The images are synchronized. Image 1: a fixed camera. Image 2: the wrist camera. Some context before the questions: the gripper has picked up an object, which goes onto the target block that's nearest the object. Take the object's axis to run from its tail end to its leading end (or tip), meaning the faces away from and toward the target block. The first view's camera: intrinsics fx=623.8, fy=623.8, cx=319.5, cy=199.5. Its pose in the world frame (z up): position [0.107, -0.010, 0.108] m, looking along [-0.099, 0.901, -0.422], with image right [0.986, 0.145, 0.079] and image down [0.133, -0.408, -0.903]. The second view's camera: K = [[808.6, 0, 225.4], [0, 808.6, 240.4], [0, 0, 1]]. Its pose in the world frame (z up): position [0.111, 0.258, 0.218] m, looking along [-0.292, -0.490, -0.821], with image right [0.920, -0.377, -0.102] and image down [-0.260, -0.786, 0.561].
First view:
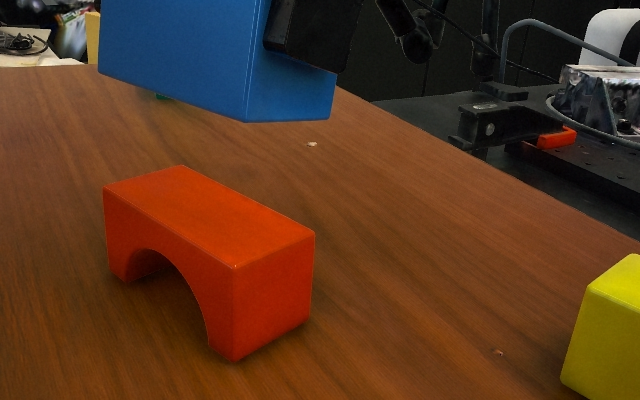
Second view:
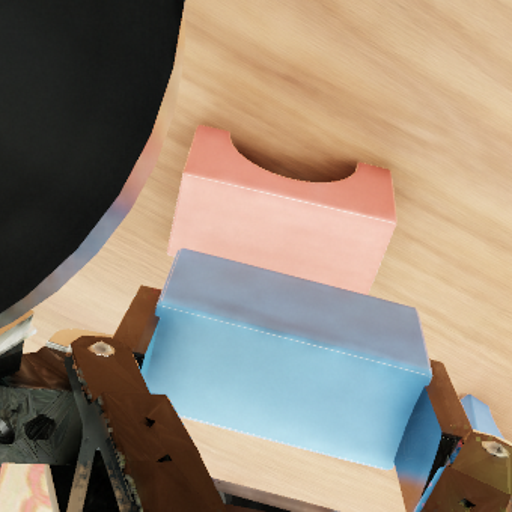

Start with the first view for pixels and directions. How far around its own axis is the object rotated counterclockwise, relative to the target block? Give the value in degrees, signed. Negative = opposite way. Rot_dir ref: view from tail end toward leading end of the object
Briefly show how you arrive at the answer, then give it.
Across its leading end, its midline runs from x=160, y=96 to x=249, y=96
Matched to the target block, that would run from x=160, y=96 to x=248, y=96
So it's rolled about 1° clockwise
Answer: -1
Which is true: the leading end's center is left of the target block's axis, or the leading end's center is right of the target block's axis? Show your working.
Leading end at x=207, y=96, target block at x=204, y=207
Gap along the axis ≈ 33.1 mm
Pushed straight on, it lands at x=207, y=213
Its miss has a component of 2.9 px right
Scale that way ≈ 3.67 px/mm
Offset = 2.9 / 3.67 = 0.8 mm
Answer: Right
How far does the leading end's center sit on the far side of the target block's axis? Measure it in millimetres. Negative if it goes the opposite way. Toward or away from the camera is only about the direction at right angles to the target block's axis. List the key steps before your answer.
The first view: leading end at x=207, y=96, target block at x=204, y=207
The second view: leading end at x=284, y=323, target block at x=278, y=240
Let g be the gap along the axis, d the offset away from the first view's camera, and s the offset to the right in the first view
s ≈ 0.8 mm
In the first view it looks 28.0 mm out along the axis: 0.9 g + 0.44 d = 28.0
In the second view it looks 20.6 mm out along the axis: 0.56 g - 0.61 d - 0.55 s = 20.6
Solving: g = 33.1 mm, d = -4.1 mm
Answer: -4.1
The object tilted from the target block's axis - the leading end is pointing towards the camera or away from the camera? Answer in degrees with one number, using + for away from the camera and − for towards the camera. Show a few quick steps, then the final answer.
If it were straight, the object would be seen about 74° from end-on
It's seen about 81° from end-on
Its tail end leans 81 - 74 = 7° away from the camera, so its leading end points towards the camera
Answer: -7
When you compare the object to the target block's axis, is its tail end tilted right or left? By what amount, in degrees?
Right, 5°
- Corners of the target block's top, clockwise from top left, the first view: x=99, y=185, x=181, y=163, x=318, y=230, x=235, y=267
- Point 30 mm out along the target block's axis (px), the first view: x=204, y=103
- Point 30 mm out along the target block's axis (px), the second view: x=272, y=307
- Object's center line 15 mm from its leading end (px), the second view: x=281, y=357
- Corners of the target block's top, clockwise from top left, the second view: x=183, y=172, x=399, y=221, x=366, y=302, x=166, y=257
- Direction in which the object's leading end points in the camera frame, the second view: [0.11, -0.42, 0.90]
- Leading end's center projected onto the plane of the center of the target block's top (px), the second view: x=289, y=248
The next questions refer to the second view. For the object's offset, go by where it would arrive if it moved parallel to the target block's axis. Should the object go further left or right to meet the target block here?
left
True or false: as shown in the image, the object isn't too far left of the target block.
True
